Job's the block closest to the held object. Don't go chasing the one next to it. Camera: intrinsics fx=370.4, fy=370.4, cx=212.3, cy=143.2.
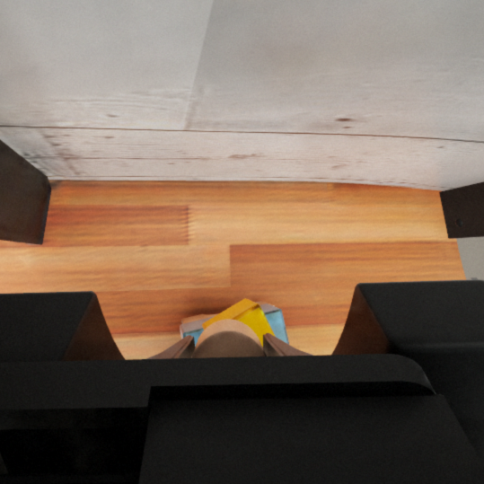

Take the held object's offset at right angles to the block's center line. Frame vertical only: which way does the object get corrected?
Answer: Toward the bottom
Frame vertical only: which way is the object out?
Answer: Toward the top
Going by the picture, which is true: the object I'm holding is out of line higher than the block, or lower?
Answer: higher
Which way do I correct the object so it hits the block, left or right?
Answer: right
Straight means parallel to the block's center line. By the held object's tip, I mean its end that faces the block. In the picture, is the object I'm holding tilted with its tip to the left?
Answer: No
